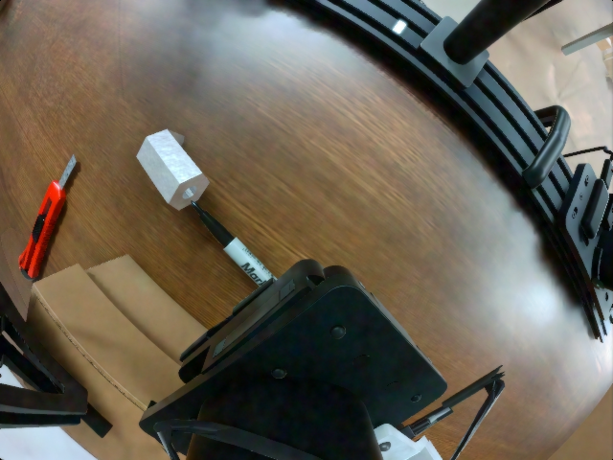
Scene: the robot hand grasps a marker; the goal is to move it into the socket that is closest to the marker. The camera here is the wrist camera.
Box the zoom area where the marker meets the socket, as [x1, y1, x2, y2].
[160, 150, 260, 250]
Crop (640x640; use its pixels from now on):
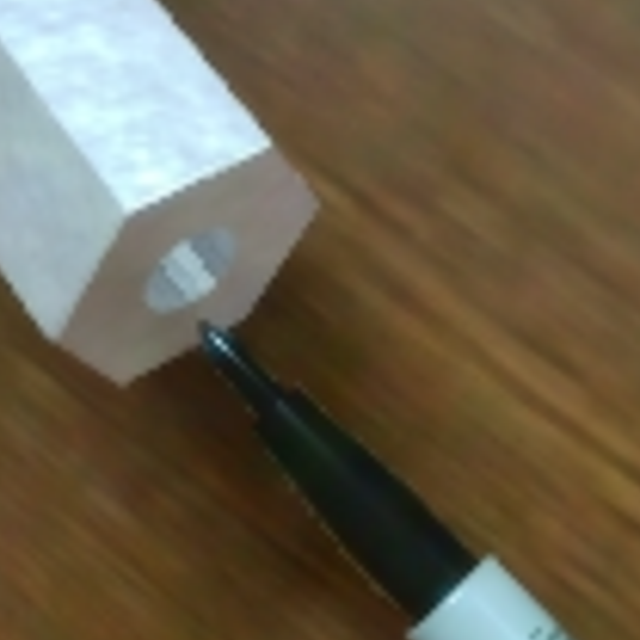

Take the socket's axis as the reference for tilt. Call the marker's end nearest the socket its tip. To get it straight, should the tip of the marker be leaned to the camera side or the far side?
Lean it 17° to the far side.

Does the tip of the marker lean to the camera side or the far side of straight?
It leans to the camera side, by 17°.

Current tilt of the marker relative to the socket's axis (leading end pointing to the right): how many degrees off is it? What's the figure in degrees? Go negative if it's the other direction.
-3

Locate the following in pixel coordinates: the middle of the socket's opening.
(191, 270)

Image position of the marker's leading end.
(200, 322)

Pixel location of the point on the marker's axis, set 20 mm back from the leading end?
(339, 478)

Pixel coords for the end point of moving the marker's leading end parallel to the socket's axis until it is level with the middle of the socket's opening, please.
(180, 297)

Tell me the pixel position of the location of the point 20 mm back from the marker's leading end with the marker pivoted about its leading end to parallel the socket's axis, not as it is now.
(321, 476)
